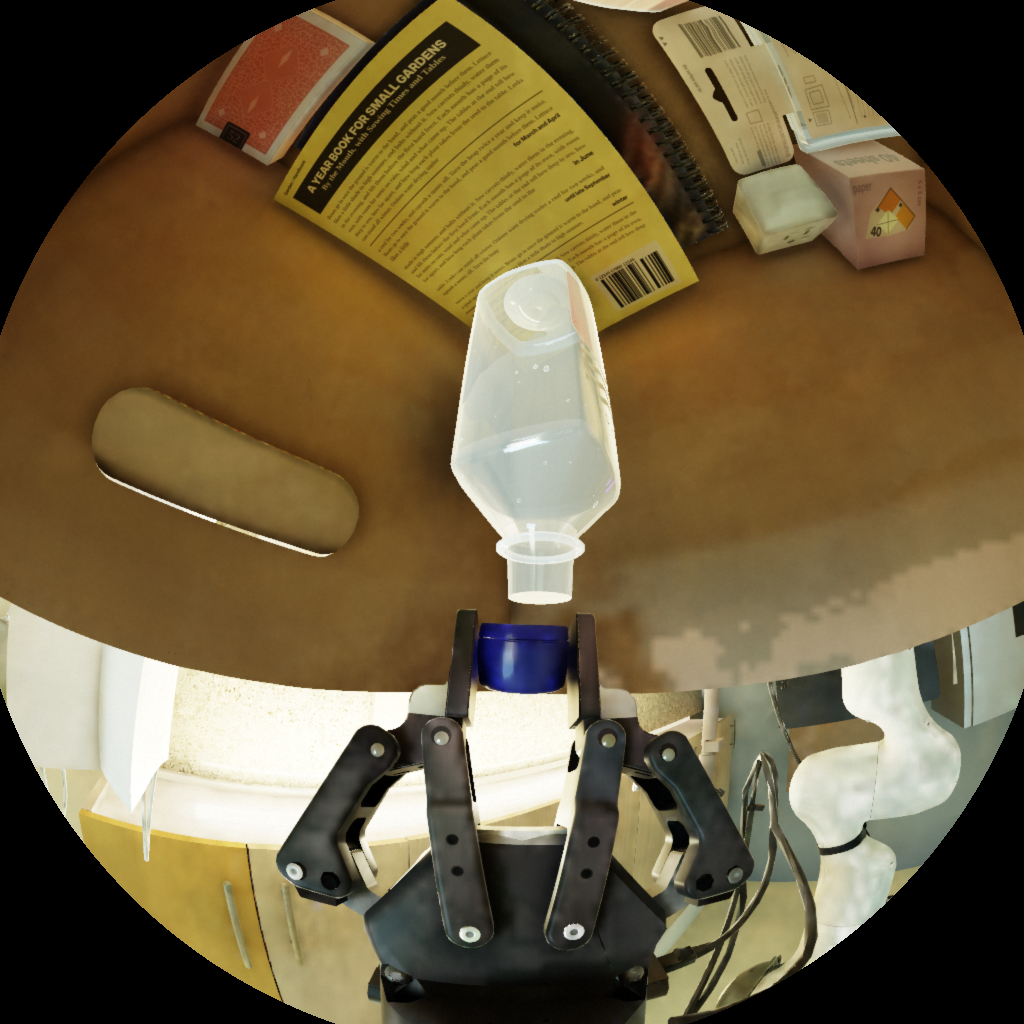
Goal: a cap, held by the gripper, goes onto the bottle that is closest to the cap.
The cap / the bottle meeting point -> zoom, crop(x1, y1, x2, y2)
crop(440, 580, 620, 760)
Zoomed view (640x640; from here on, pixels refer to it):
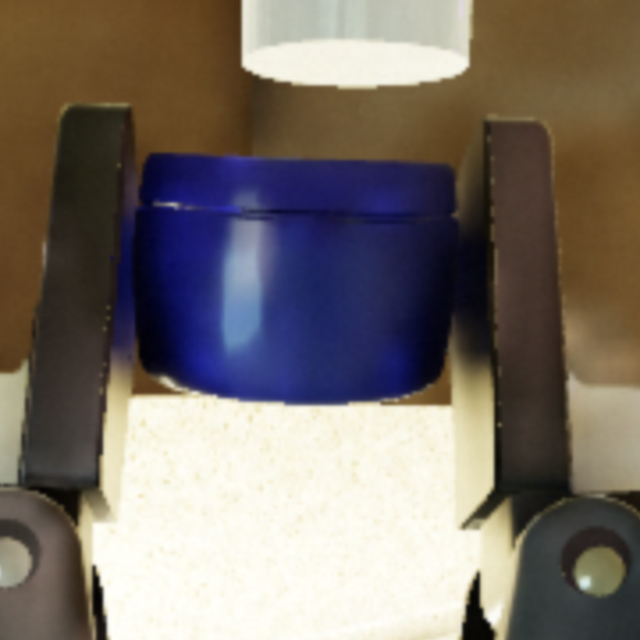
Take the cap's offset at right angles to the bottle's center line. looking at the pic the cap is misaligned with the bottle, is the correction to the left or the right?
to the right
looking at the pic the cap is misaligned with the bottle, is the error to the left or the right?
to the left
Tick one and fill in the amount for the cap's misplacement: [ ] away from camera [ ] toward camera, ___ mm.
Toward camera, 3.0 mm
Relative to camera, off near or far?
Near
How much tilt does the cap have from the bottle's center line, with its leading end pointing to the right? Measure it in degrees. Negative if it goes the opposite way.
0.8
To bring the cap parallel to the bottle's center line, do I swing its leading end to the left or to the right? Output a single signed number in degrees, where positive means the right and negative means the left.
-0.8
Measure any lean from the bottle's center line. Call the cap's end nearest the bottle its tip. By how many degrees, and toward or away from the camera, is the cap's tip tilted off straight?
6.9 degrees, toward the camera.
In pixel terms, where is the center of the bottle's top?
(355, 65)
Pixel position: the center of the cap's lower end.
(299, 159)
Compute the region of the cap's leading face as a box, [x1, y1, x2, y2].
[143, 152, 454, 163]
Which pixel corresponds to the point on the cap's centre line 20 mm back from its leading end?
(291, 361)
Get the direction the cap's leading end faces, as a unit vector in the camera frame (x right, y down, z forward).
[0.04, -0.95, 0.30]
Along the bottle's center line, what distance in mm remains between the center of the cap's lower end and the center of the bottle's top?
10.1 mm
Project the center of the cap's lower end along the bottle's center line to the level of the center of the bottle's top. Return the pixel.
(302, 59)
